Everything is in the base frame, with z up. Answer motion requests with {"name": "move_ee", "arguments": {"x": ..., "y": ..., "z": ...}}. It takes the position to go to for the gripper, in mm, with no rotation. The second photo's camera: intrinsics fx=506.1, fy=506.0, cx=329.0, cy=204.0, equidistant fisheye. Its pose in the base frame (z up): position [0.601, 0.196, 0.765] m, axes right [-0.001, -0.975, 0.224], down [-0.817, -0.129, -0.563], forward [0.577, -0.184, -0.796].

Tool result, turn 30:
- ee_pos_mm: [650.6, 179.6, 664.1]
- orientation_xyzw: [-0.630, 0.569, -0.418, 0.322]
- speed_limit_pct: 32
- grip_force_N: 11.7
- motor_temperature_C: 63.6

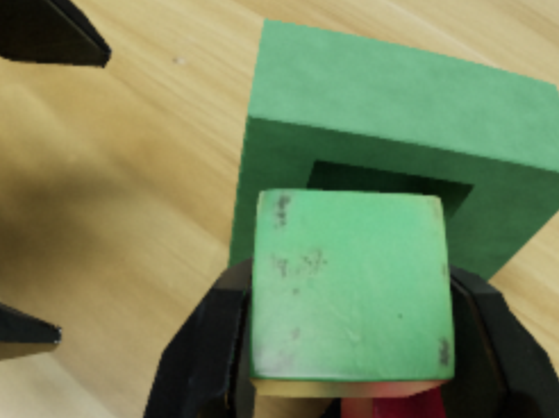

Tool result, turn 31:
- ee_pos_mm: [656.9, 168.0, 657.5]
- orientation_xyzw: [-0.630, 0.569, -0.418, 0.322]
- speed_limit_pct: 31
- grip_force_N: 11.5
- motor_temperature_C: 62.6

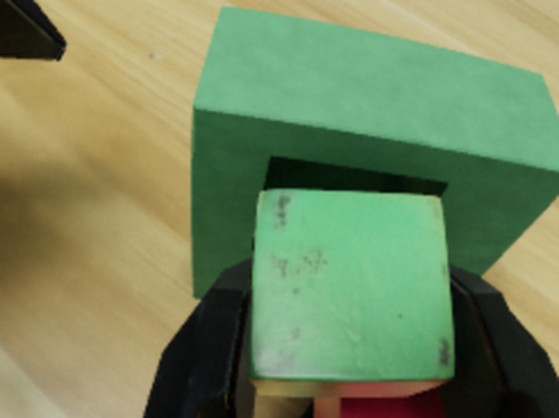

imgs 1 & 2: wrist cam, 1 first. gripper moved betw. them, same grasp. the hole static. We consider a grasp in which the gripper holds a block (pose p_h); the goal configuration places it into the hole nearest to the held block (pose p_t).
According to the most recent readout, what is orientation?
[-0.630, 0.569, -0.418, 0.322]
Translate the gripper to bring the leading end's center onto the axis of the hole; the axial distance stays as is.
{"name": "move_ee", "arguments": {"x": 656.9, "y": 165.9, "z": 649.5}}
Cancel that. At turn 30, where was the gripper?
[650.6, 179.6, 664.1]
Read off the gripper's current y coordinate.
168.0
